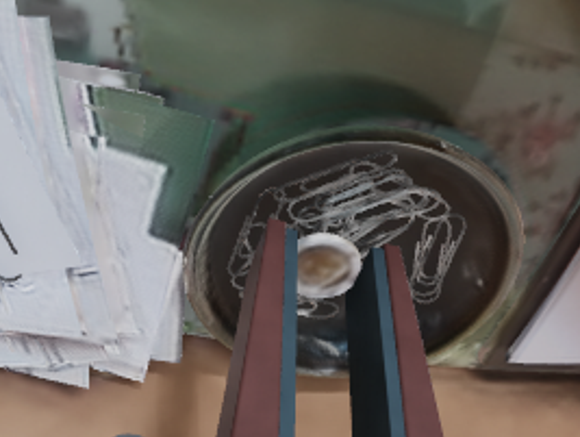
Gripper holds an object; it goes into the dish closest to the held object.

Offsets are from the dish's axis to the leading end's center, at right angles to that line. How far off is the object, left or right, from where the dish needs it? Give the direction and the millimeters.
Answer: 9 mm left
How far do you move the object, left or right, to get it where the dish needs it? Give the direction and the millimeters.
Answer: 9 mm right
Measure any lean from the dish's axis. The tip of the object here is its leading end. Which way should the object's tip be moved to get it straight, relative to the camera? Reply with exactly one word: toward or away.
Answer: toward
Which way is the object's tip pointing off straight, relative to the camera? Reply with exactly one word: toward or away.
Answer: away
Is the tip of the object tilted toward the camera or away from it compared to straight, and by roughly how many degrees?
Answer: Away from the camera, 4°
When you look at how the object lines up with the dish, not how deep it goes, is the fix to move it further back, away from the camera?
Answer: Yes
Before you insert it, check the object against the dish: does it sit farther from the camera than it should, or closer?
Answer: Closer
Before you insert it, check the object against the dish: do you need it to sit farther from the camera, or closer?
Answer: Farther
